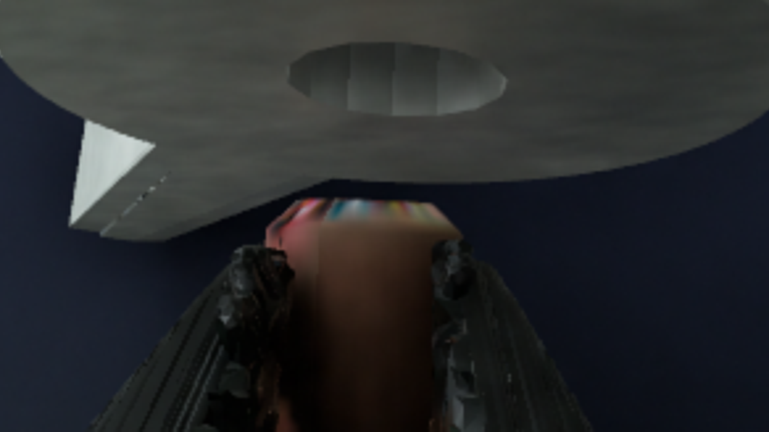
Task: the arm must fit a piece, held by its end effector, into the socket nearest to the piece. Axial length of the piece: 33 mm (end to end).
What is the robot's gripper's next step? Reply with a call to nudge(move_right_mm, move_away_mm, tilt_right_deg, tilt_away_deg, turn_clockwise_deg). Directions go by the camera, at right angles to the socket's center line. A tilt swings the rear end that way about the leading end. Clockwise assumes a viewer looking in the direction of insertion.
nudge(1.9, -9.0, -1, -11, 0)
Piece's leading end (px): (366, 202)
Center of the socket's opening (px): (396, 81)
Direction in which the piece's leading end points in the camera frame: [0.03, -0.97, 0.25]
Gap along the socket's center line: 7.5 mm
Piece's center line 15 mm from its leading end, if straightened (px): (355, 394)
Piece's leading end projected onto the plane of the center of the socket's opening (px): (371, 115)
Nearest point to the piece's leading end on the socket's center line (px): (392, 175)
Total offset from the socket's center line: 9.2 mm
